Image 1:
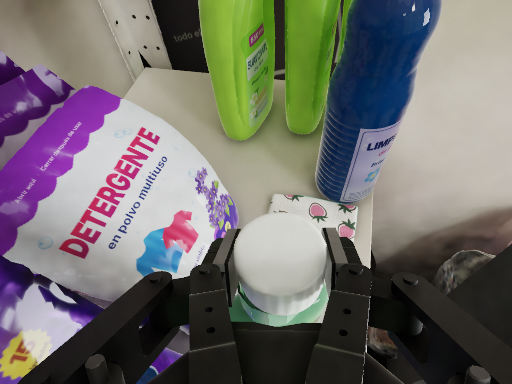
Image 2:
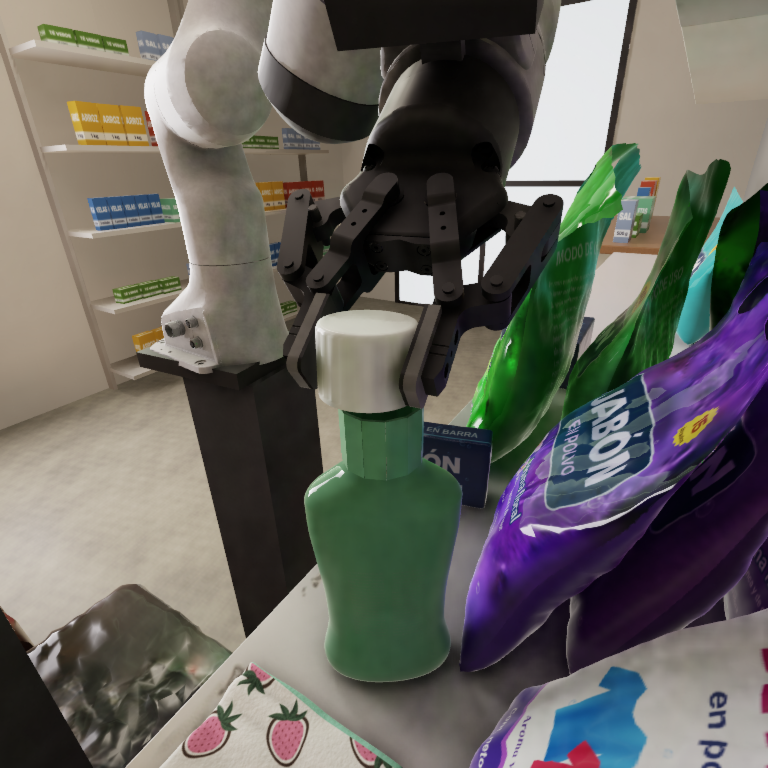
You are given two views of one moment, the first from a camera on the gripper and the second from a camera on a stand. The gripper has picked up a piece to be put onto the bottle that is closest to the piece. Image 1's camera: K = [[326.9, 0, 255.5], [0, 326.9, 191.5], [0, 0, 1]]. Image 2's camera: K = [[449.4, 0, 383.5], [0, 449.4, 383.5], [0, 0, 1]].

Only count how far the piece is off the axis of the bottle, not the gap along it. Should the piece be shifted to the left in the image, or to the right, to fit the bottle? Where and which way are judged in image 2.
It should be shifted to the right.
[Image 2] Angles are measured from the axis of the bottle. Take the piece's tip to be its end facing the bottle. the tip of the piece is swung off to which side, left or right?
left
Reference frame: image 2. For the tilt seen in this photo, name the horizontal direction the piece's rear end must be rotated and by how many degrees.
Left, 2°
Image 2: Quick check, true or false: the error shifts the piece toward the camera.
False
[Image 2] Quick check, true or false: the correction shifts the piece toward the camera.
True
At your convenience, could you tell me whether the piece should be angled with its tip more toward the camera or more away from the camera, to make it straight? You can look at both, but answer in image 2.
Away
